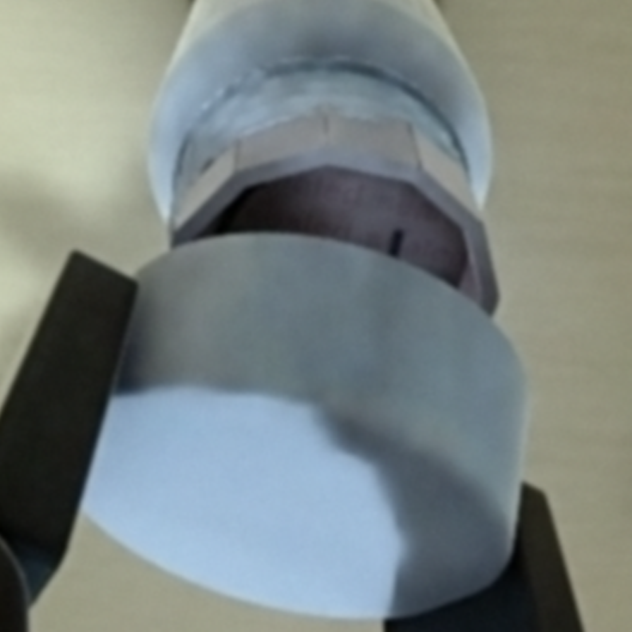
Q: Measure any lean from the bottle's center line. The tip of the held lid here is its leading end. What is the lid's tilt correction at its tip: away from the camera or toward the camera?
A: The tip needs 16° away from the camera.

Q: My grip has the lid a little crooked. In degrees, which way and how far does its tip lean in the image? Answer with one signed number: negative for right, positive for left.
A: -13°

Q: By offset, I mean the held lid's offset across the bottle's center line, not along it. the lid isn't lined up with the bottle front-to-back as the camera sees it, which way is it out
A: back, away from the camera

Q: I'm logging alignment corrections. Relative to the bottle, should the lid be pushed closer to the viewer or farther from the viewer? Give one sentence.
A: It should be pushed closer to the viewer.

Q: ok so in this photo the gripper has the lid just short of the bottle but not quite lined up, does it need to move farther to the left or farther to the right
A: farther to the right

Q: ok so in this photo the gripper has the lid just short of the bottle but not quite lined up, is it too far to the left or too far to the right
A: too far to the left

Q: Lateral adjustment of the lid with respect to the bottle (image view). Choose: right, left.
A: Right
